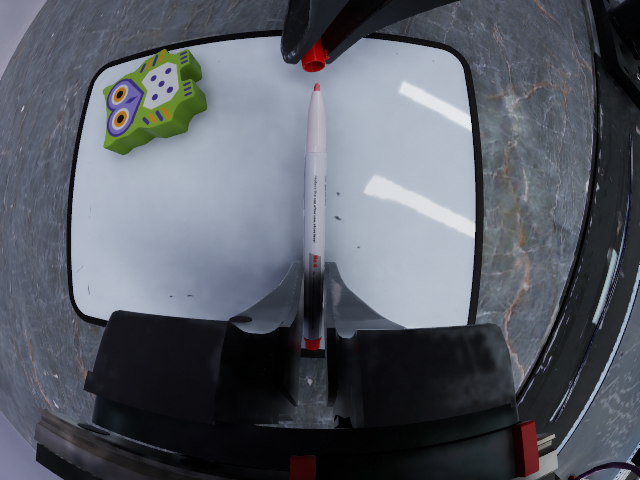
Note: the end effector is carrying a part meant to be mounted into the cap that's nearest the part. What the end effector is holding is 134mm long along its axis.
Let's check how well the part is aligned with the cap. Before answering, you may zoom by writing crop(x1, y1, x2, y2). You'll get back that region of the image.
crop(260, 30, 390, 160)
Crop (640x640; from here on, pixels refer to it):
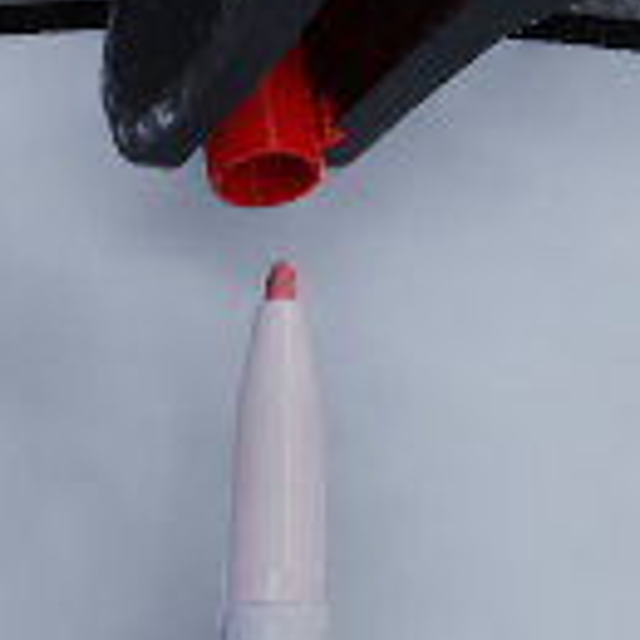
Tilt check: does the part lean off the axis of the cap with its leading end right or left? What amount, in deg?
right, 11°
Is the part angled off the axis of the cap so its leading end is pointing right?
yes
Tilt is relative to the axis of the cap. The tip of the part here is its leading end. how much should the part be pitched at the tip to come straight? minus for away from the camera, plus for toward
-12°
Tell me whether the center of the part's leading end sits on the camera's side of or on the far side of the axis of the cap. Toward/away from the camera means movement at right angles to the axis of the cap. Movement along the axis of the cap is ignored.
far side
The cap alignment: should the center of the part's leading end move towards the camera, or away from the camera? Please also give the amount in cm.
towards, 0.28 cm
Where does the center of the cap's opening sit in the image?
[266, 179]
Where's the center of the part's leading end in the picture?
[282, 262]
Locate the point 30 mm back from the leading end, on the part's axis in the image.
[274, 576]
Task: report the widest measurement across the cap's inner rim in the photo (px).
97 px
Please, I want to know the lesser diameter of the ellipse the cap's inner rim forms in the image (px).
49 px
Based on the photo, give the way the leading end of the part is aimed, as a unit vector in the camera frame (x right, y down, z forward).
[0.02, -0.97, -0.26]
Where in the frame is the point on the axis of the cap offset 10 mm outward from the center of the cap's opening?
[283, 268]
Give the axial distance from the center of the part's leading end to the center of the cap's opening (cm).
0.78 cm
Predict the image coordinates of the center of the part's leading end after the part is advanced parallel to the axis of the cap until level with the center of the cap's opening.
[269, 194]
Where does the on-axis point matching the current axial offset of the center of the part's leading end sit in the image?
[279, 248]
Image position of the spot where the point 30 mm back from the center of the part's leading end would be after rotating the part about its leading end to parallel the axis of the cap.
[333, 559]
